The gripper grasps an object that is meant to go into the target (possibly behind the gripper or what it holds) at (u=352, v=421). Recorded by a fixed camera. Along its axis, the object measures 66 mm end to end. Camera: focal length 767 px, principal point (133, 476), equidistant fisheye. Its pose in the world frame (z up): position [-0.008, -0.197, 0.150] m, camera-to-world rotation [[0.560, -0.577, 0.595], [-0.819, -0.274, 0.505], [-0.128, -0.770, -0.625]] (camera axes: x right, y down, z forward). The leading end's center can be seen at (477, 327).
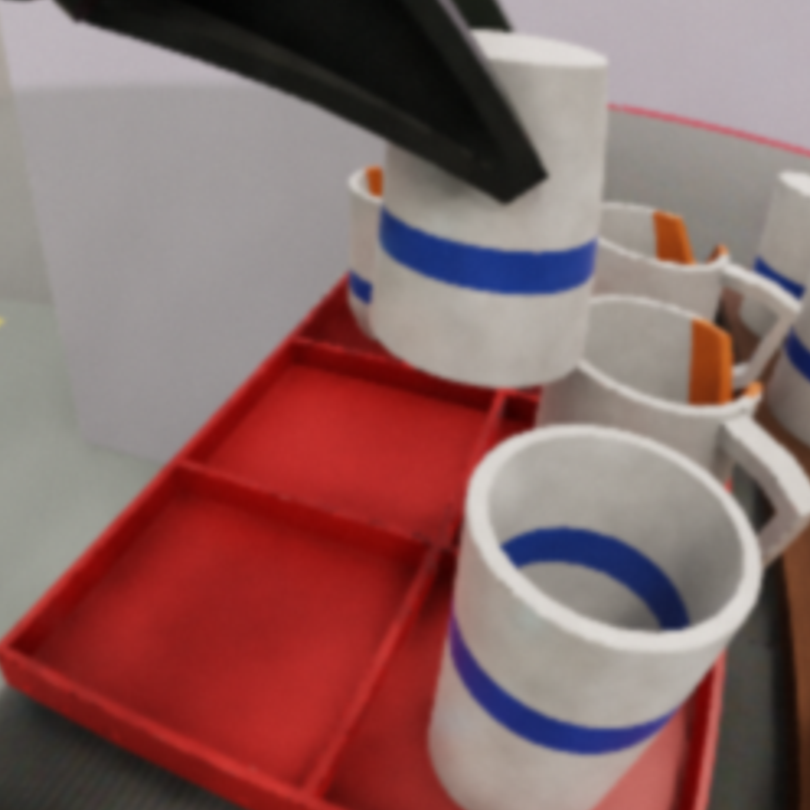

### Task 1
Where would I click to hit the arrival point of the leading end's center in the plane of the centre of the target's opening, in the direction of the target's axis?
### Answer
(452, 490)
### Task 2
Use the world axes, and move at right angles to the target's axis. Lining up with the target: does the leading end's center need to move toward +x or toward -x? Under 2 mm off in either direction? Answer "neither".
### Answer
+x
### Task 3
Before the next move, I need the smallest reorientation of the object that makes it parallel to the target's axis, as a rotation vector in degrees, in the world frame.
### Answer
[-1, 0, 0]
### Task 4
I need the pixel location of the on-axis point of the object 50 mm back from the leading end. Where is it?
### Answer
(497, 118)
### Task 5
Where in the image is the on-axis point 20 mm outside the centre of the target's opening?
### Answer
(355, 365)
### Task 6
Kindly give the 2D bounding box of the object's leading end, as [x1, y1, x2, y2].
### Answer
[369, 279, 582, 388]
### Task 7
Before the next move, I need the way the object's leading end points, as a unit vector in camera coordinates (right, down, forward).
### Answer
[0.12, 0.77, 0.63]
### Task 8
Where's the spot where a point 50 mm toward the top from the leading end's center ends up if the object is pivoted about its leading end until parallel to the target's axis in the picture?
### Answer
(494, 117)
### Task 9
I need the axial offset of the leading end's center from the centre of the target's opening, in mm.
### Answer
50 mm
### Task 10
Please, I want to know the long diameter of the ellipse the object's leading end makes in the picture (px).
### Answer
216 px
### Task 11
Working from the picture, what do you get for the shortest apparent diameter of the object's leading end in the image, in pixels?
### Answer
104 px
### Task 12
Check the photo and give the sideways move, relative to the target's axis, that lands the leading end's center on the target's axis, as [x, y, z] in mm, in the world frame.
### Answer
[17.8, 36.9, 0.0]
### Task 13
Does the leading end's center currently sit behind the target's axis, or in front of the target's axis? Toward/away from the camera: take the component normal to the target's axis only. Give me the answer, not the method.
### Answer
in front
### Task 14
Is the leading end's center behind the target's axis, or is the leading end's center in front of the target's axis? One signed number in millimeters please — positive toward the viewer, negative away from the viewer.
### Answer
27
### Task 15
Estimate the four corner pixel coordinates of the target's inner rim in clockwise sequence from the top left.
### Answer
(291, 339), (498, 390), (434, 538), (182, 458)
